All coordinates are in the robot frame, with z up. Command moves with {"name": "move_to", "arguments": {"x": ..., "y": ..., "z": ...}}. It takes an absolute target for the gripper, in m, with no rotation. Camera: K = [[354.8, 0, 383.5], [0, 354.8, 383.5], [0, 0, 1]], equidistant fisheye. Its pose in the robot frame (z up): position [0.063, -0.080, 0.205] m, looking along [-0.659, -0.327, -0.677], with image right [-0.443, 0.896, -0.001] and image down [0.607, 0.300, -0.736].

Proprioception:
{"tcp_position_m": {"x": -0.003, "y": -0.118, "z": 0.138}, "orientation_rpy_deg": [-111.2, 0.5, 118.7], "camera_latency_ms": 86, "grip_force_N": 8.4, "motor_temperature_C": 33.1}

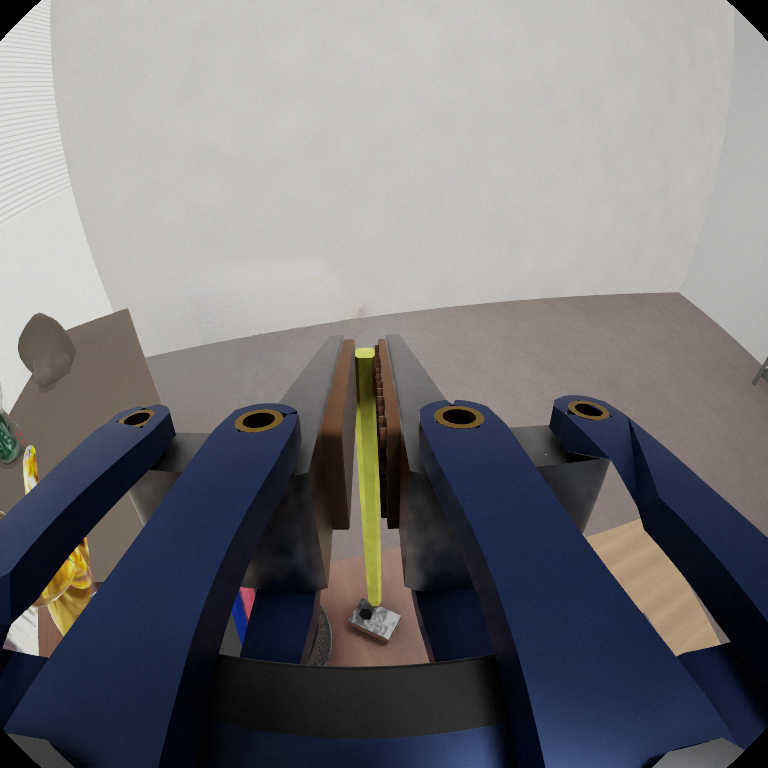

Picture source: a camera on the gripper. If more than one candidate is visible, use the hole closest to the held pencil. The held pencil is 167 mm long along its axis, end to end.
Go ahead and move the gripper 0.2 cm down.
{"name": "move_to", "arguments": {"x": -0.003, "y": -0.118, "z": 0.136}}
